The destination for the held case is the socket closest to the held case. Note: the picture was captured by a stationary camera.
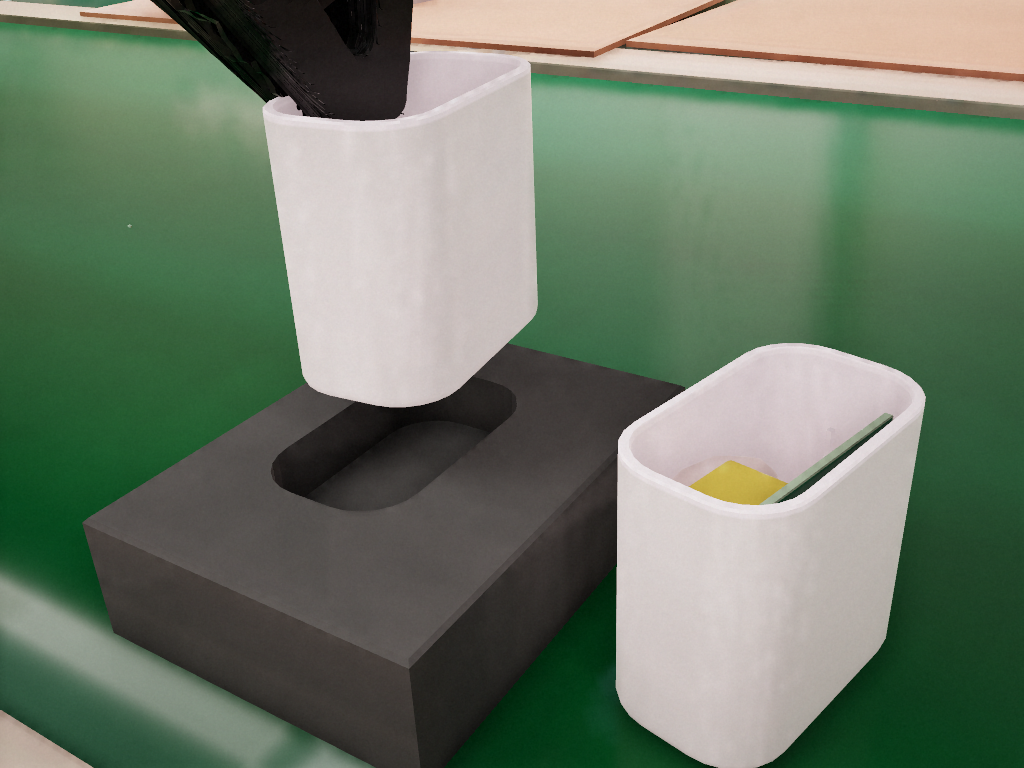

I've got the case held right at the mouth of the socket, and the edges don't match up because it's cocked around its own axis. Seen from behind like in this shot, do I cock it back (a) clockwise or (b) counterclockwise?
a
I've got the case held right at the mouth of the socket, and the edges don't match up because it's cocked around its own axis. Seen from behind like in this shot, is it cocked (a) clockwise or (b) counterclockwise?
b
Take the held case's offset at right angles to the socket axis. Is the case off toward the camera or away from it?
away
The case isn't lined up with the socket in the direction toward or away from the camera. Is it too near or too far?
Too far
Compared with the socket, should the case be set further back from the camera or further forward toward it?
Further forward
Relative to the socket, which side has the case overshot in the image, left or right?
Right
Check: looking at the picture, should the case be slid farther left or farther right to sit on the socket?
Farther left
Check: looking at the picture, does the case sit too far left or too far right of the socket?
Too far right
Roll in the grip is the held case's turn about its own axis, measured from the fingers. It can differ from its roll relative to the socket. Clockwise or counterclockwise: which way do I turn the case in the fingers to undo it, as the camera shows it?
clockwise
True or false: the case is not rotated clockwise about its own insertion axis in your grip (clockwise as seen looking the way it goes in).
True
